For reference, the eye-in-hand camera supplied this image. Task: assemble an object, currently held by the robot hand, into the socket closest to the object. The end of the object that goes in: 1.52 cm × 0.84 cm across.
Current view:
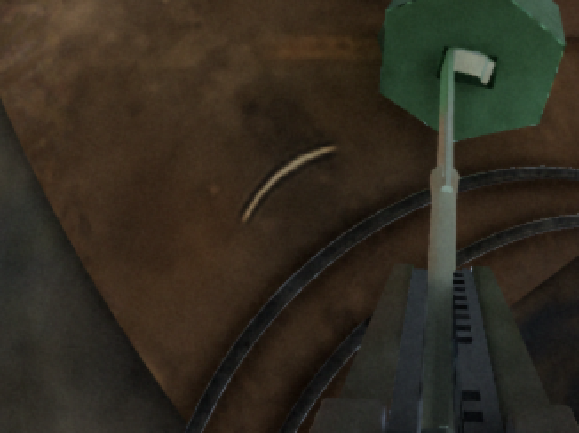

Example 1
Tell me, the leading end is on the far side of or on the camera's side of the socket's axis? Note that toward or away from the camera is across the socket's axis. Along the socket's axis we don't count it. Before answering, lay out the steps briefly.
Leading end at (467, 60), socket at (467, 67)
Gap along the axis ≈ 1.4 mm
Pushed straight in, it lands at (467, 58)
Its miss has a component of 9.2 px towards the camera
Scale that way ≈ 2.61 px/mm
Offset = 9.2 / 2.61 = 3.5 mm
Final answer: Camera's side
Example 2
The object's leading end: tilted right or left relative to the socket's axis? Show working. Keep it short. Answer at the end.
Leading end at (467, 60)
50 mm back along its center line: (470, 148)
If it were straight, that would be at (449, 146)
The difference has a component of 21.8 px right
At about 4.08 px/mm, that's 21.8 / 4.08 = 5.3 mm
Its tail end leans asin(5.3 / 50) = 6° that way, so its leading end points left
Final answer: Left
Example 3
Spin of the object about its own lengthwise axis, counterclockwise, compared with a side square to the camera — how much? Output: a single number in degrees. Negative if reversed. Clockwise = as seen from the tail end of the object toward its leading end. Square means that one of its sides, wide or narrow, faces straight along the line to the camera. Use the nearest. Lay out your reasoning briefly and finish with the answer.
Across its leading end, its midline runs from (448, 56) to (485, 64)
Square to the camera, that would run from (448, 60) to (486, 59)
So it's rolled about 17° clockwise
Final answer: -17
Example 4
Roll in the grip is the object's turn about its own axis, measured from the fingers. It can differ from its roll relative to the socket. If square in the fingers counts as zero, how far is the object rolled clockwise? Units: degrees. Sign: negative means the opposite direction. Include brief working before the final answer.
Across its leading end, its midline runs from (448, 56) to (485, 64)
Square in the fingers, that would run from (448, 59) to (486, 61)
So it's rolled about 11° clockwise
Final answer: 11
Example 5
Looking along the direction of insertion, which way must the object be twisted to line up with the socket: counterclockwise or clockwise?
counterclockwise
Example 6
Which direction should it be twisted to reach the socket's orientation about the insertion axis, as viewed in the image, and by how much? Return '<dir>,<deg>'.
counterclockwise,5
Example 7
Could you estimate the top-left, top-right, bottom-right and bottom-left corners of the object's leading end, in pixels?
(451, 45), (489, 53), (482, 75), (445, 66)
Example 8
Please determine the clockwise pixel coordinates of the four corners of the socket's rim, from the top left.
(440, 45), (501, 57), (493, 89), (435, 78)
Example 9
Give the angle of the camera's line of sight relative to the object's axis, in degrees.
26
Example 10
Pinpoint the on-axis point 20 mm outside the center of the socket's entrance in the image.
(461, 96)
